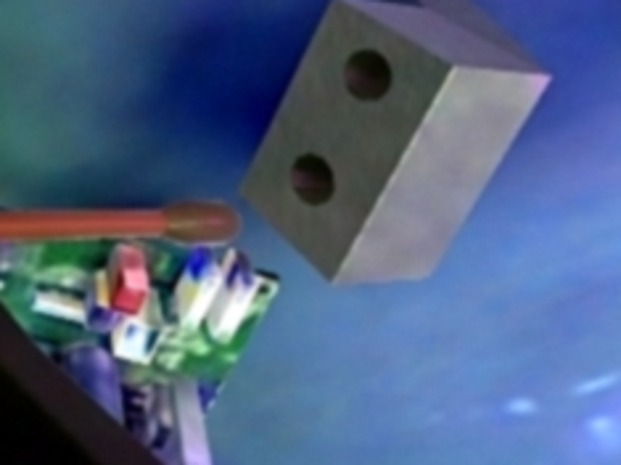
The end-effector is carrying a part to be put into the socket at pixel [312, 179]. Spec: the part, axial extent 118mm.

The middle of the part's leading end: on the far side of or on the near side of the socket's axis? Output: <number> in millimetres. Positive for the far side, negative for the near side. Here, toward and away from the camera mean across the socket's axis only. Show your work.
Leading end at (232, 222), socket at (312, 179)
Gap along the axis ≈ 32.4 mm
Pushed straight in, it lands at (335, 219)
Its miss has a component of 17.9 px to the near side
Scale that way ≈ 3.71 px/mm
Offset = 17.9 / 3.71 = 4.8 mm
So: -4.8
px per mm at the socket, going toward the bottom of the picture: 4.4
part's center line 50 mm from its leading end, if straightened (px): (34, 227)
